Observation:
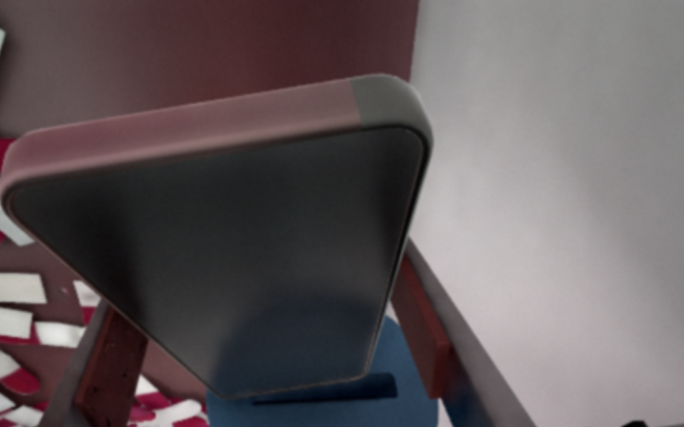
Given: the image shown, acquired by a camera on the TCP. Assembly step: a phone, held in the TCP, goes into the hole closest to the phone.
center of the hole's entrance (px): (323, 388)
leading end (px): (292, 379)
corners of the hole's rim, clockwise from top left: (248, 378), (393, 372), (398, 398), (248, 405)
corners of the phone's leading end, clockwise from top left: (227, 377), (354, 358), (358, 380), (229, 400)
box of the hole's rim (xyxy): [248, 372, 398, 405]
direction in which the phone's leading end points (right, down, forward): [0.08, 0.42, 0.90]
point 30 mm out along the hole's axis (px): (329, 365)
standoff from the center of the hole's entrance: 6.5 mm
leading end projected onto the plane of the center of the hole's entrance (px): (291, 383)
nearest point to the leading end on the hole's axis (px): (324, 383)
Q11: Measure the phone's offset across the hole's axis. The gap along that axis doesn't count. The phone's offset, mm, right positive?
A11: -17.3 mm
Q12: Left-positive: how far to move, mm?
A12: -17.3 mm
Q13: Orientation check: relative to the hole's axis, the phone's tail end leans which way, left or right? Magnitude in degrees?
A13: left, 6°
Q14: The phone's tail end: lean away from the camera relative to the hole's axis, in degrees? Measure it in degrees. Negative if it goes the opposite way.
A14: -9
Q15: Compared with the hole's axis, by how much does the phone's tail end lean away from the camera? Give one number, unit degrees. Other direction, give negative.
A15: -9
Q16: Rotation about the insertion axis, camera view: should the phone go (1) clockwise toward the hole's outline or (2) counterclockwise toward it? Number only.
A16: 1
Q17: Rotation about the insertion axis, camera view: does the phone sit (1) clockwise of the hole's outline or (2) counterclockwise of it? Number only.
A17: 2
